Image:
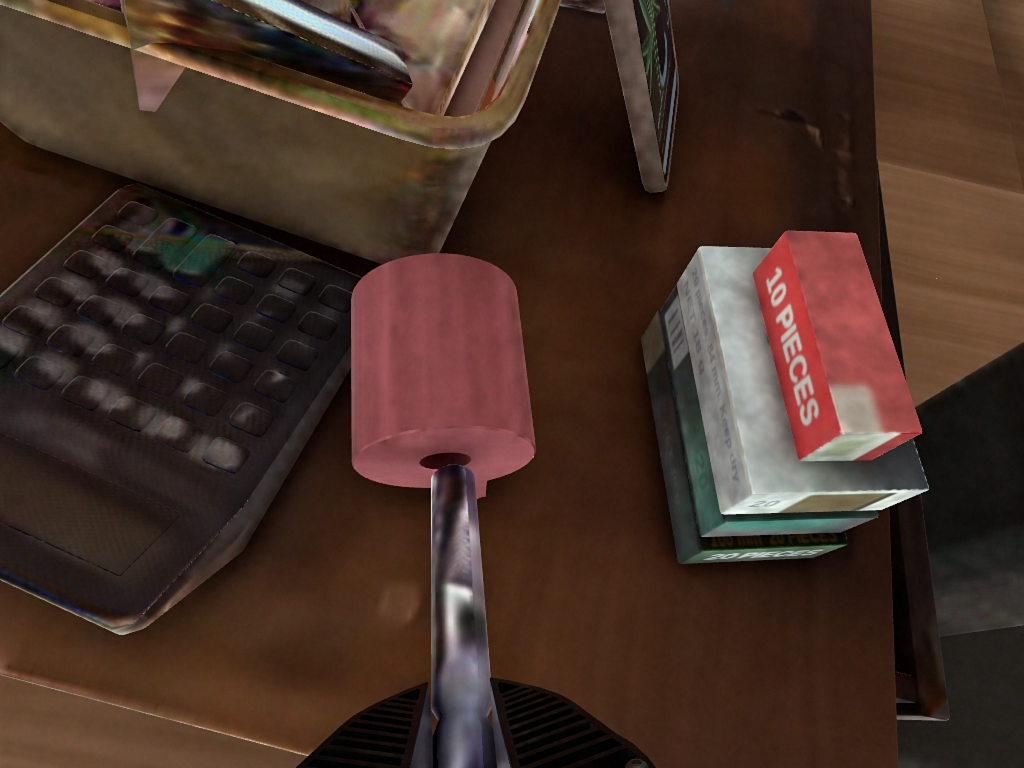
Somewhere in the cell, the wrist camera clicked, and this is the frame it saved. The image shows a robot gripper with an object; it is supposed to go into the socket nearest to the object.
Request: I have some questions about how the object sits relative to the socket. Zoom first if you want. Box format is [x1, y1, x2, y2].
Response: [350, 410, 580, 640]
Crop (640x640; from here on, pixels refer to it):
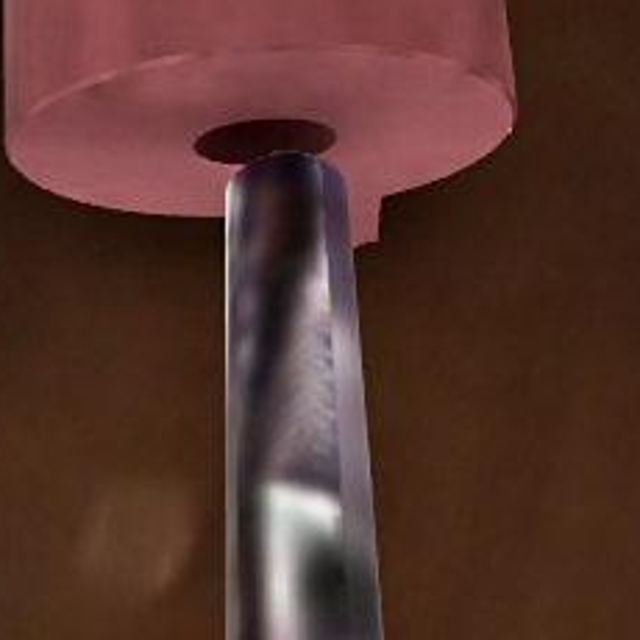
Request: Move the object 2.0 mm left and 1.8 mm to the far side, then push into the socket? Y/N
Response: No. Swing the object's back end 21 degrees to the far side, pivoting on its leading end. Then make that move, and guide it straight in.
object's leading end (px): (286,174)
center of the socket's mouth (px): (265,142)
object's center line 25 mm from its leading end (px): (294,374)
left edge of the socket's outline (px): (192,148)
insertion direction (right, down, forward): [-0.10, -0.90, 0.41]
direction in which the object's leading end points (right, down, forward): [-0.09, -0.69, 0.71]
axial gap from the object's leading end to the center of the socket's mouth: 4.4 mm
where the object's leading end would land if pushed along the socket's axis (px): (283,135)
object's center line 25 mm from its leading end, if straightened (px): (301,408)
